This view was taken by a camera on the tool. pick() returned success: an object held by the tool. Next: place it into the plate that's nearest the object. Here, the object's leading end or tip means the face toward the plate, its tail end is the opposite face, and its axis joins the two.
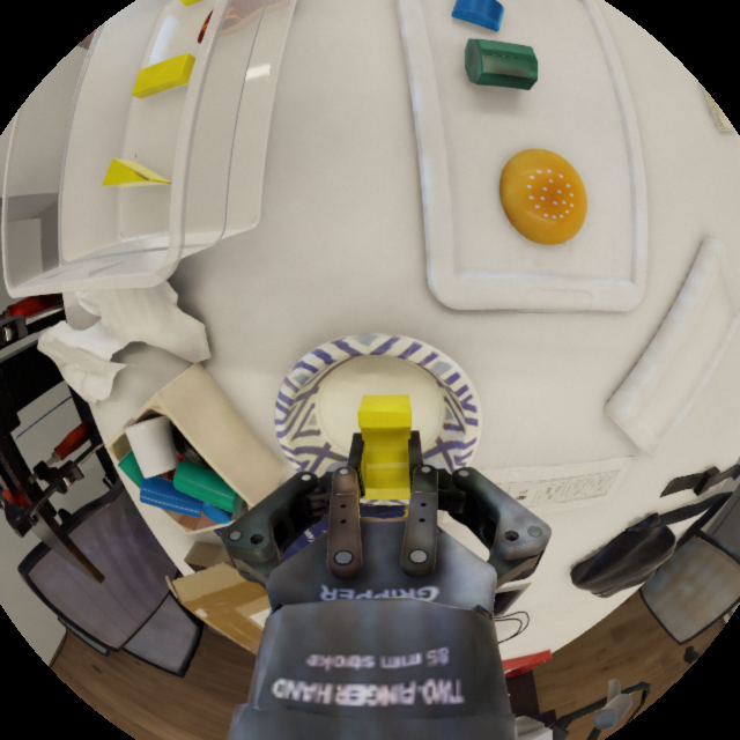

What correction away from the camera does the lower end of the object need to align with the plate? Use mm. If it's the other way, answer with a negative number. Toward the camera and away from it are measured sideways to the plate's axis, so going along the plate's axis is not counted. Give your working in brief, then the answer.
Leading end at (387, 437), plate at (376, 440)
Gap along the axis ≈ 10.5 mm
Pushed straight in, it lands at (387, 428)
Its miss has a component of 12.3 px nearer to the camera
Scale that way ≈ 1.16 px/mm
Offset = 12.3 / 1.16 = 10.6 mm
Final answer: 10.6
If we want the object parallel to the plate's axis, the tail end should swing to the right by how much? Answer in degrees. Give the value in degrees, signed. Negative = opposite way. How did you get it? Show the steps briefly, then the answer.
Leading end at (387, 437)
20 mm back along its center line: (386, 452)
If it were straight, that would be at (387, 457)
The difference has a component of 0.7 px to the left
At about 1.67 px/mm, that's 0.7 / 1.67 = 0.4 mm
Its tail end leans asin(0.4 / 20) = 1° that way, so its leading end points to the right
Final answer: 1
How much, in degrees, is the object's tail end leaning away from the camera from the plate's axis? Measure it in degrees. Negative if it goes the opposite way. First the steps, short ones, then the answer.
If it were straight, the object would be seen about 36° from end-on
It's seen about 26° from end-on
Its tail end leans 36 - 26 = 10° nearer to the camera, so its leading end points further from the camera
Final answer: -10
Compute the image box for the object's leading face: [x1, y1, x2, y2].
[362, 394, 409, 475]
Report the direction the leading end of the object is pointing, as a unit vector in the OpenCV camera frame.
[0.08, -0.23, 0.97]
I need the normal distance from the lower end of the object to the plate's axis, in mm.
12.8 mm
